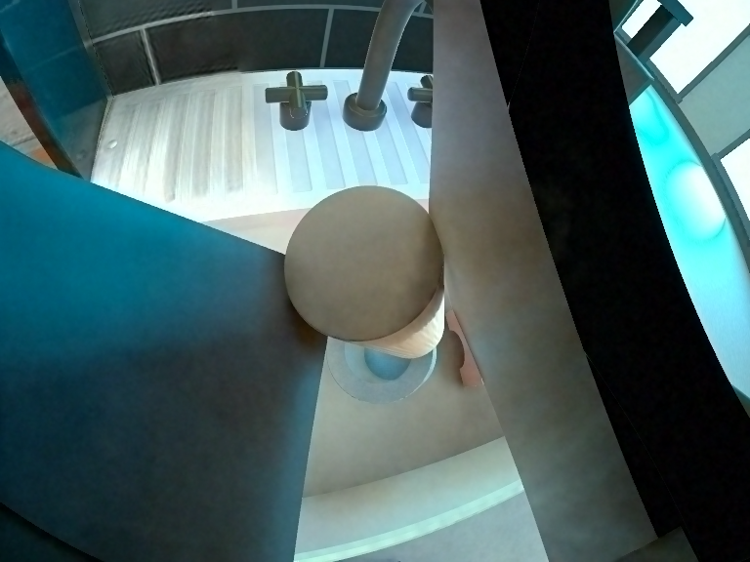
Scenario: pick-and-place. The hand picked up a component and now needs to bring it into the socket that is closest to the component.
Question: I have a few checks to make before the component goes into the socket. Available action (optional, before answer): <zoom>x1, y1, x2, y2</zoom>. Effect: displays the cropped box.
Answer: <zoom>330, 230, 530, 430</zoom>
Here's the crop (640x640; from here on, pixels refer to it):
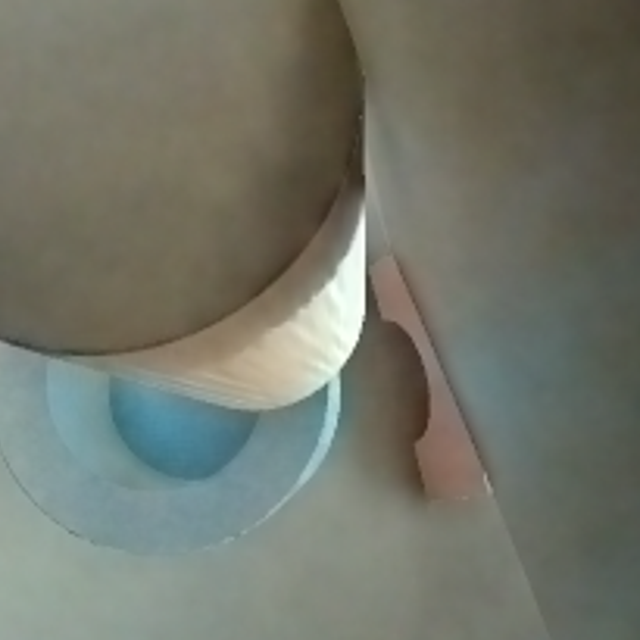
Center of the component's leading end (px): (254, 300)
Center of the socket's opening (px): (154, 380)
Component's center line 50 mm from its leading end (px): (200, 229)
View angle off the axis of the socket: 11 degrees
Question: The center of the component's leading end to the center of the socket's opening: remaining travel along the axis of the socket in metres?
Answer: Hard to tell when looking along the axis: about 0.0000 to 0.0060 m. A side view would settle it.
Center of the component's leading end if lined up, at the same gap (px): (152, 380)
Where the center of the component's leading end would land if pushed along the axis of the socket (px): (255, 301)
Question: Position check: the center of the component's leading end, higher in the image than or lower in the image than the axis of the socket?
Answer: Higher
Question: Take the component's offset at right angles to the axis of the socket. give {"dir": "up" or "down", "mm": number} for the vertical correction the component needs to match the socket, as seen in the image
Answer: {"dir": "down", "mm": 10.5}
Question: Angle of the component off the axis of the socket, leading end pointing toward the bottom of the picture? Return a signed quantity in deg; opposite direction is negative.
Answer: 1
